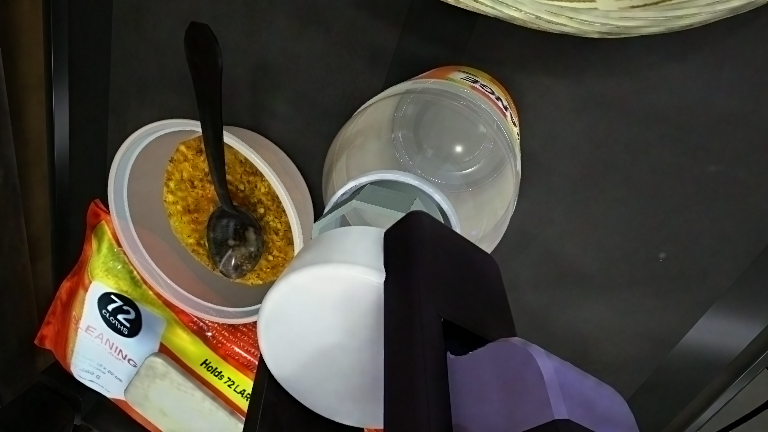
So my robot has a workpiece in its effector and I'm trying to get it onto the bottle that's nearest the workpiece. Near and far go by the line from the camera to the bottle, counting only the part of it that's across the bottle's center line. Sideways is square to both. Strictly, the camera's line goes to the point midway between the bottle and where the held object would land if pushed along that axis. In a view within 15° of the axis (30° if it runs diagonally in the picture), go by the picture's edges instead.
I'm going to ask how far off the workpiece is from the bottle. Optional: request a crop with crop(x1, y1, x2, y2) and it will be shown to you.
crop(240, 110, 500, 370)
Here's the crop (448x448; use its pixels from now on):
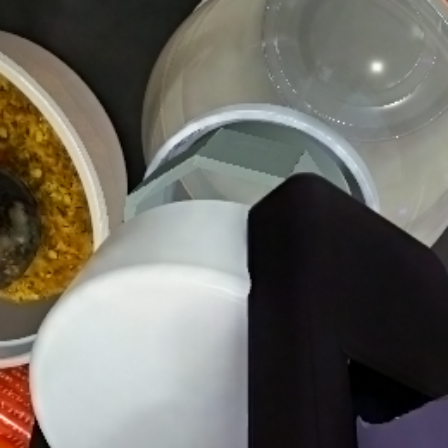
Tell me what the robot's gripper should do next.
Tilt the workpiece's tail end 3° to the left, pivoting on its leading end. Shift the workpiece 4.3 mm to the left and 1.4 mm nearer to the camera. Then slide it straight on.
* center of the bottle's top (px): [222, 267]
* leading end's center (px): [225, 337]
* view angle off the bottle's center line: 34°
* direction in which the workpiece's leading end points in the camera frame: [0.23, -0.41, 0.88]
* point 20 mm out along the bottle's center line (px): [159, 366]
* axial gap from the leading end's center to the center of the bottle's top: 9.3 mm
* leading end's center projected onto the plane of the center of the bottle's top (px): [248, 294]
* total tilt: 3°
